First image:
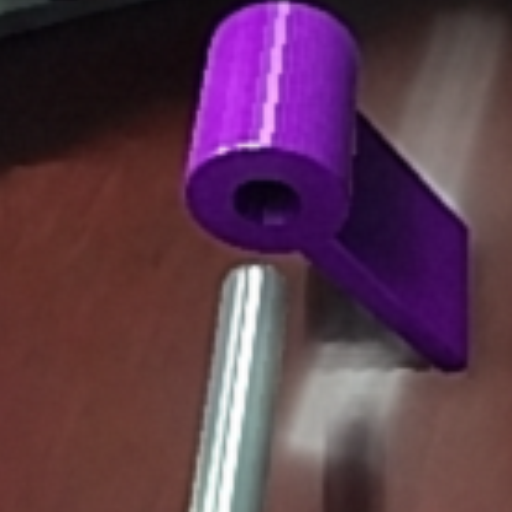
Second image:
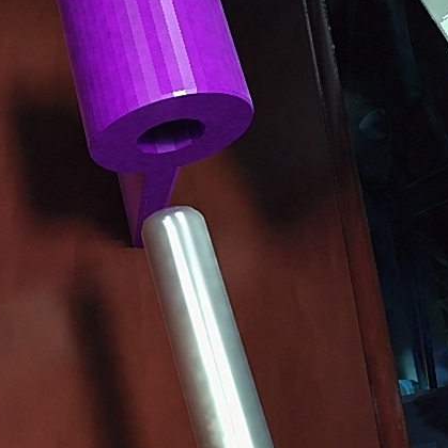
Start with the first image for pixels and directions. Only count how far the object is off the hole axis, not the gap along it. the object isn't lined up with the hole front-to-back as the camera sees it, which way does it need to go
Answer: forward, toward the camera

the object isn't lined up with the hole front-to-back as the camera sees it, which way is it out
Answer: back, away from the camera

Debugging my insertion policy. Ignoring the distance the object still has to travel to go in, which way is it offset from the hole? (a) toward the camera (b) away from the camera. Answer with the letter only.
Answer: b

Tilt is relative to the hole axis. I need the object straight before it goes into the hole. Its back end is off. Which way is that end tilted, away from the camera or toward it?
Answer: Toward the camera.

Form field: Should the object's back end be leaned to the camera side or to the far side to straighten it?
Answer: The back end should be leaned 2° to the far side.

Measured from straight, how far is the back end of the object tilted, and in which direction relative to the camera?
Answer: 2°, toward the camera
